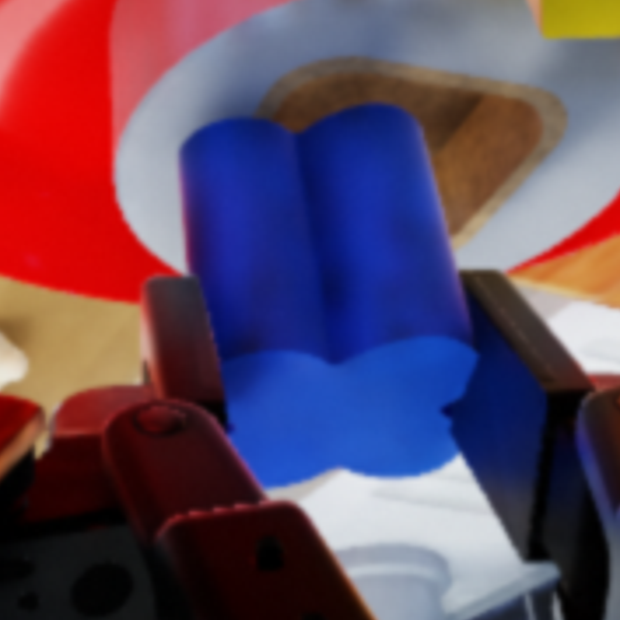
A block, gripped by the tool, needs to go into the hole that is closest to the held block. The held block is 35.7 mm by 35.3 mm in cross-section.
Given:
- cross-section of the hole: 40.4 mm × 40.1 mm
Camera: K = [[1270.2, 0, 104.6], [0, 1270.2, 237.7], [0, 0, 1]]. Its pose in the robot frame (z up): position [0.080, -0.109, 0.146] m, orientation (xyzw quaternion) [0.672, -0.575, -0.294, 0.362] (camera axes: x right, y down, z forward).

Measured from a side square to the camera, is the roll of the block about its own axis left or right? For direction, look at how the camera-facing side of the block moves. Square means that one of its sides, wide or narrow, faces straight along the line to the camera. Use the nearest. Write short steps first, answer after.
Across its leading end, its midline runs from [181, 203] to [417, 181]
Square to the camera, that would run from [183, 212] to [418, 172]
So it's rolled about 6° right
Answer: Right

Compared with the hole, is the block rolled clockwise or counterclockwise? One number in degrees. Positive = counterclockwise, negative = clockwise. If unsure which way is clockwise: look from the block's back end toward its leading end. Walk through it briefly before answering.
Across its leading end, its midline runs from [181, 203] to [417, 181]
Matched to the hole, that would run from [187, 174] to [406, 210]
So it's rolled about 22° counterclockwise
Answer: 22

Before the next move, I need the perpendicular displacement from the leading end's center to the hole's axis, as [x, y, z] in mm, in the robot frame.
[4.3, -11.1, 0.0]

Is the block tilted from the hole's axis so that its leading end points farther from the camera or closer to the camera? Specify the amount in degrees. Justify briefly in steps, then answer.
Leading end at [298, 192]
30 mm back along its center line: [326, 359]
If it were straight, that would be at [322, 369]
The difference has a component of 8.2 px closer to the camera
At about 3.49 px/mm, that's 8.2 / 3.49 = 2.3 mm
Its back end leans asin(2.3 / 30) = 4° that way, so its leading end points farther from the camera
Answer: 4 deg farther

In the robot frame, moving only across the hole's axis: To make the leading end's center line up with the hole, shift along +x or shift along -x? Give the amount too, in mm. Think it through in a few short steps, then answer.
Move right ≈ 11.9 mm, along [0.40, -0.92, 0.00]
Move farther from the camera ≈ 0.4 mm, along [-0.92, -0.40, 0.00]
x: 11.9 × 0.4 + 0.4 × -0.92 = 4.4 mm
Answer: 4.4 mm +x

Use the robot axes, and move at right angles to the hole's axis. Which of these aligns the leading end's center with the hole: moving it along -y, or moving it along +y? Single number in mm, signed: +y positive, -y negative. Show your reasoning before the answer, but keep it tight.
Move right ≈ 11.9 mm, along [0.40, -0.92, 0.00]
Move farther from the camera ≈ 0.4 mm, along [-0.92, -0.40, 0.00]
y: 11.9 × -0.92 + 0.4 × -0.4 = -11.1 mm
Answer: -11.1

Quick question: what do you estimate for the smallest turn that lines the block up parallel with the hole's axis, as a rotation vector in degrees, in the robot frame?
[0, -5, 0]

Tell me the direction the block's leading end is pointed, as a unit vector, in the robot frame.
[-0.08, -0.01, -1.00]

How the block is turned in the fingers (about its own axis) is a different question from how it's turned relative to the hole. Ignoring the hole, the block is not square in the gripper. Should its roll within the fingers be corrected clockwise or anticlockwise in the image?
Clockwise

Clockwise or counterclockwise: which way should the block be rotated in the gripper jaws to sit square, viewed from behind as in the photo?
Clockwise
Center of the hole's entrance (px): [377, 172]
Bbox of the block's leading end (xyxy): [173, 96, 427, 274]
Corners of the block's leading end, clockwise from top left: [173, 121], [427, 96], [408, 254], [188, 274]
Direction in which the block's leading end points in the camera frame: [-0.03, -0.78, 0.63]
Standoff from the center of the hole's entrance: 1.8 mm
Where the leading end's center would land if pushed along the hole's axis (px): [297, 183]
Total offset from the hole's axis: 11.9 mm
